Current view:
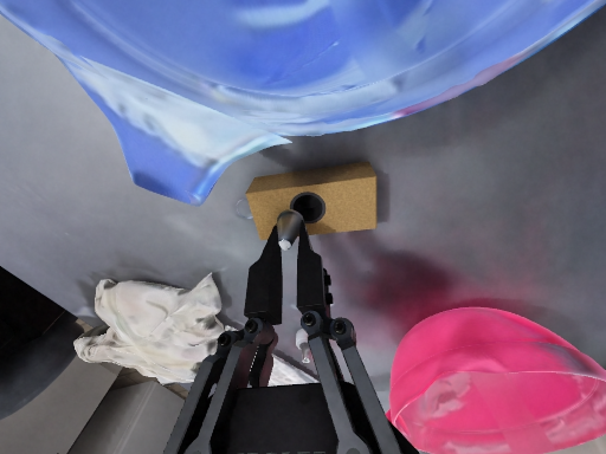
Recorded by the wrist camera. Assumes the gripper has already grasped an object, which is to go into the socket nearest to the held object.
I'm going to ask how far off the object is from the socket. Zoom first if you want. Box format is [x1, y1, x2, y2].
[230, 170, 350, 290]
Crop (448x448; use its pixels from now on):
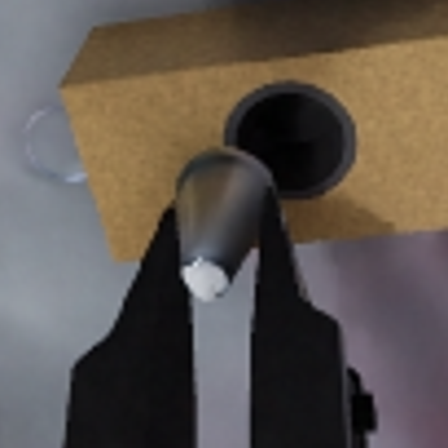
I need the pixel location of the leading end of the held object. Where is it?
(226, 193)
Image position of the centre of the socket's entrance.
(290, 143)
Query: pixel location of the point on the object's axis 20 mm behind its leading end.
(212, 250)
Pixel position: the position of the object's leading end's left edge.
(176, 186)
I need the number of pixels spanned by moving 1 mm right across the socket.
5.7
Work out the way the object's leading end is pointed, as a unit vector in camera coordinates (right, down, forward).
[0.07, -0.47, 0.88]
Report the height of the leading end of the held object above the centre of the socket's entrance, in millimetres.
2.4
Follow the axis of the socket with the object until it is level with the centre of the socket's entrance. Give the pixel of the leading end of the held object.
(227, 186)
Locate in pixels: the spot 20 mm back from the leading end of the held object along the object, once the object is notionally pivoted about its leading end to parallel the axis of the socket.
(214, 259)
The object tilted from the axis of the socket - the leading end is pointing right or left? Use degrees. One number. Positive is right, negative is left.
1
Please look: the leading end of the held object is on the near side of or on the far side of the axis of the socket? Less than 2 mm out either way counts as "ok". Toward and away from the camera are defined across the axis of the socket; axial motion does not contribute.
Far side
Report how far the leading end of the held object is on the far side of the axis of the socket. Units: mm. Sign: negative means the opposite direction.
10.6
